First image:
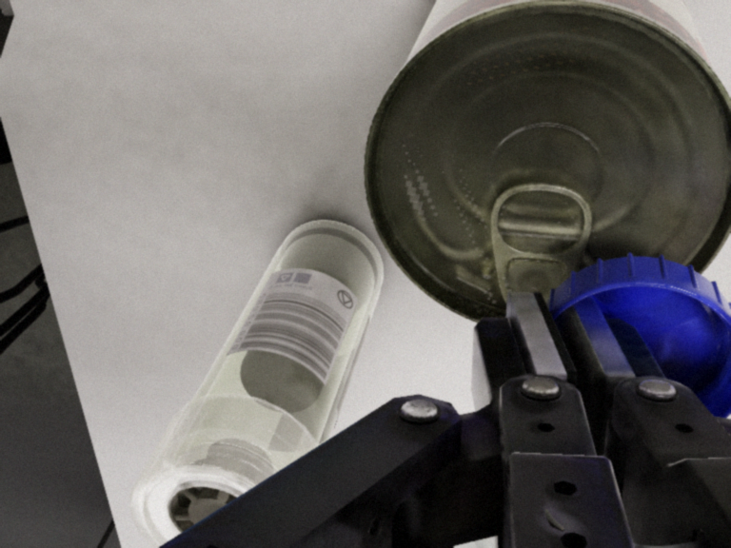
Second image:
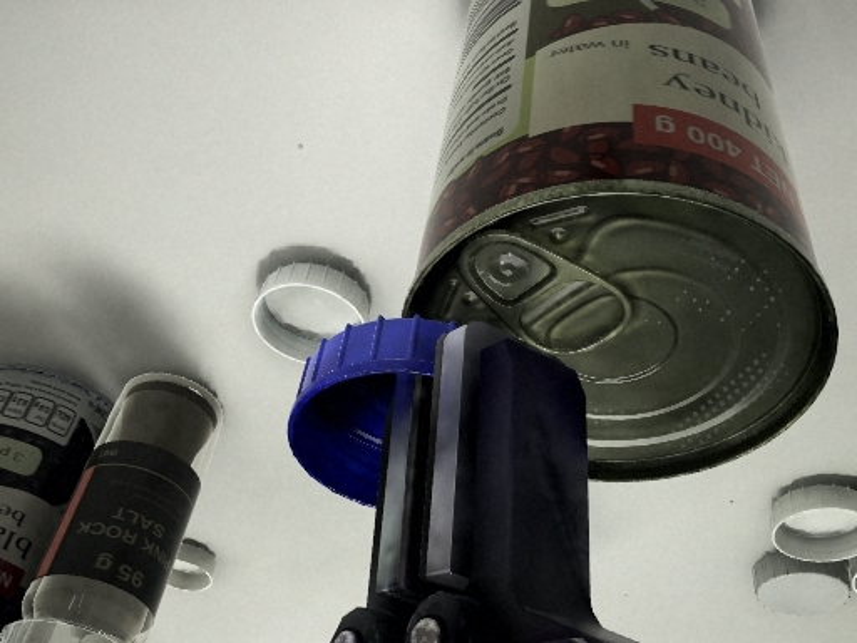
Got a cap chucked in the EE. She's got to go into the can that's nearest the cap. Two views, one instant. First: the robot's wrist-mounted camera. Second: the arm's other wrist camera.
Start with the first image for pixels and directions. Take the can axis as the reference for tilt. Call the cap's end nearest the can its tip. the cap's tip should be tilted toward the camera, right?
yes

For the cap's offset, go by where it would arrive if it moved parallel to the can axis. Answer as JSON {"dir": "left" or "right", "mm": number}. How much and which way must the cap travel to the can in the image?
{"dir": "left", "mm": 16}

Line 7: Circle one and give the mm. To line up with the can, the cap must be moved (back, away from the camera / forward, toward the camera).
Forward, toward the camera, 28 mm

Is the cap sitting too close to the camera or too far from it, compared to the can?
Too far
